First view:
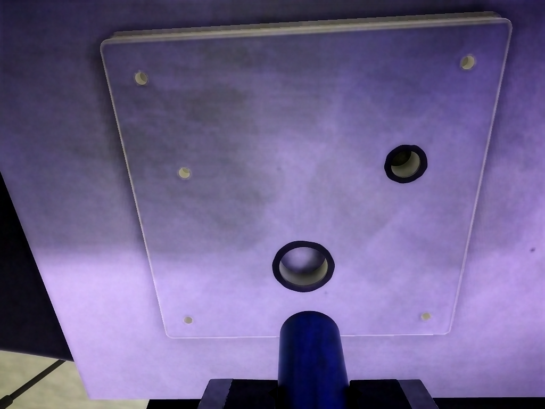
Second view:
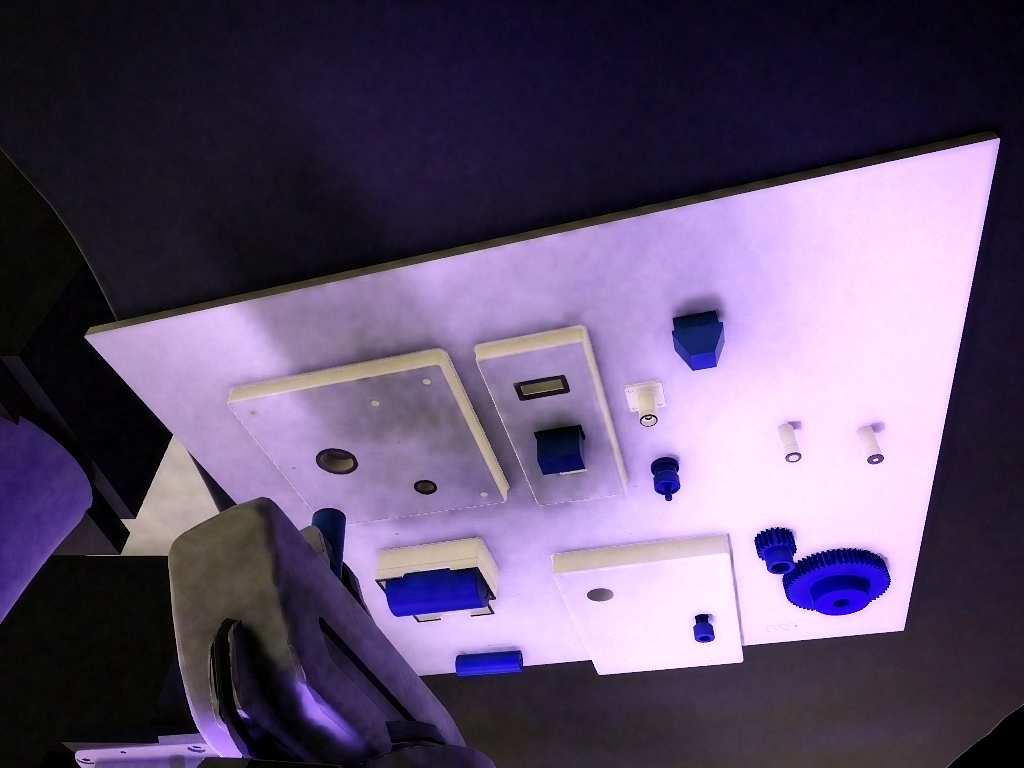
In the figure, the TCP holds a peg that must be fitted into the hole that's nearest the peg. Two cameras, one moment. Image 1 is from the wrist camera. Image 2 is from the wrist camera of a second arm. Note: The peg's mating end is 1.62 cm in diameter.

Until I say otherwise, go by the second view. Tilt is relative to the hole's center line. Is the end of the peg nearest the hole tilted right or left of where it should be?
left

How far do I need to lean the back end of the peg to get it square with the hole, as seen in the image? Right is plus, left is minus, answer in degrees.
-6°

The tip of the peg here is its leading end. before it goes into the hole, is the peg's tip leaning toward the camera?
no

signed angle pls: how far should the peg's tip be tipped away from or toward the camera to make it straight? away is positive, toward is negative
-5°

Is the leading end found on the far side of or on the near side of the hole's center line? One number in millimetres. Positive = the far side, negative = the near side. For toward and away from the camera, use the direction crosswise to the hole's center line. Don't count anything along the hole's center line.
-1

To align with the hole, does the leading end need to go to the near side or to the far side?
far side
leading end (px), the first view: (309, 335)
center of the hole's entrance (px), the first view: (303, 267)
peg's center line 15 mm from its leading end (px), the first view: (311, 376)
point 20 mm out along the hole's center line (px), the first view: (305, 306)
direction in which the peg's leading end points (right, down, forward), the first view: [0.05, -0.33, 0.94]
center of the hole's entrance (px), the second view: (336, 461)
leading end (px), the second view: (329, 517)
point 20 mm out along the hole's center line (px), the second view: (329, 493)
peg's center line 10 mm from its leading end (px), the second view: (327, 534)
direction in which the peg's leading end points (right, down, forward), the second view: [-0.09, -0.68, 0.73]
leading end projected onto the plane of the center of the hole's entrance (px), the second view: (342, 461)
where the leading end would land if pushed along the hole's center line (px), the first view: (304, 260)
